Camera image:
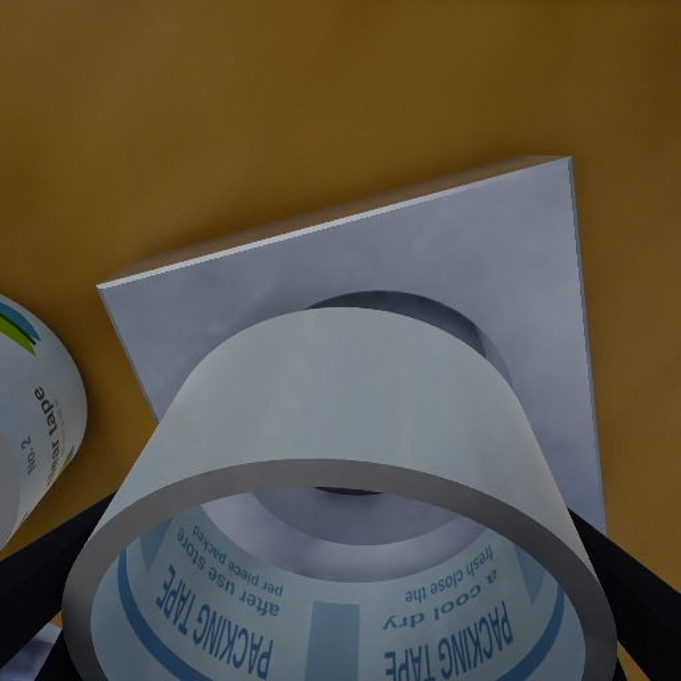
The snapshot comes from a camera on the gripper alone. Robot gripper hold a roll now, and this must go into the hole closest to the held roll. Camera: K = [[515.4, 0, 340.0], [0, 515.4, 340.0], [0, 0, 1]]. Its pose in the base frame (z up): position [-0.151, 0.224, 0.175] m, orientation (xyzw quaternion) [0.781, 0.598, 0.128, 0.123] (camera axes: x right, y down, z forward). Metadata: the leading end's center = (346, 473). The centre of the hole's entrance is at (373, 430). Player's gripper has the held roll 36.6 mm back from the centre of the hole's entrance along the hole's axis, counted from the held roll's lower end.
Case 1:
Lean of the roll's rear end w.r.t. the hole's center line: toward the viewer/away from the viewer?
away
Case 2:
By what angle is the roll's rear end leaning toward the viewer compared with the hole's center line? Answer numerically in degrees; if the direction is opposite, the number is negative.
-6
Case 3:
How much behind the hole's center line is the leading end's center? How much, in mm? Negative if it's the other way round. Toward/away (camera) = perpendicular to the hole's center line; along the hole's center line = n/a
-11.6
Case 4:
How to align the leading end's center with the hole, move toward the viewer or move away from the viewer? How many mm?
11.6 mm away
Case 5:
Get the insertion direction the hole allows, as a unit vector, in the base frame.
[0.00, 0.00, -1.00]
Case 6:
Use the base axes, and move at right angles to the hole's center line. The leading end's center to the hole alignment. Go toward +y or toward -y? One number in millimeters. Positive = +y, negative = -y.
8.1
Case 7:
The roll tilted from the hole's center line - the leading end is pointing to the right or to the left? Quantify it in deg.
7° right
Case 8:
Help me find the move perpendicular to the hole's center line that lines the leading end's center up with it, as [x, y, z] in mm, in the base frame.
[12.4, 8.1, 0.0]
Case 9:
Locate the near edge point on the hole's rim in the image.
(352, 292)
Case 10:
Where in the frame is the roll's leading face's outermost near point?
(311, 309)
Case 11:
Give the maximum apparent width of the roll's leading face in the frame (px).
367
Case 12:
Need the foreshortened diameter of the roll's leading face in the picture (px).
284
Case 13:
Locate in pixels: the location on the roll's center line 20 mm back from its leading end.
(341, 542)
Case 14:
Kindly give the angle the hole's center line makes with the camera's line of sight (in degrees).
31
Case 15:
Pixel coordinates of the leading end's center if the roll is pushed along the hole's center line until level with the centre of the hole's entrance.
(338, 402)
